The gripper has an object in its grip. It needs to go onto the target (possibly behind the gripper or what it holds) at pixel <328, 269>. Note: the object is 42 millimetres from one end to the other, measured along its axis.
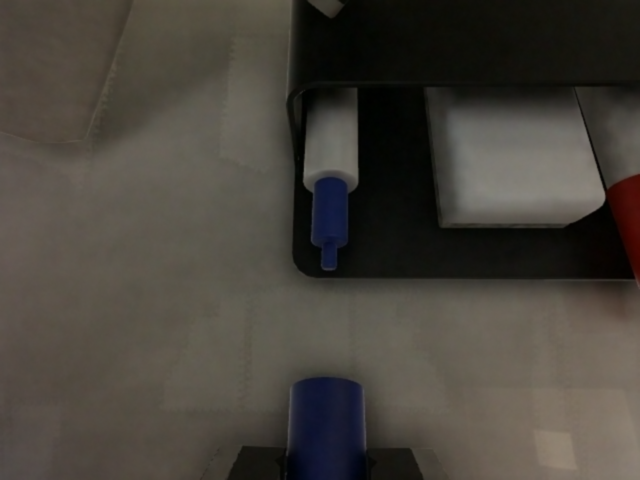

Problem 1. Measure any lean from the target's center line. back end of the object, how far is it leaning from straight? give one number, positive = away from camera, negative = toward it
-22°
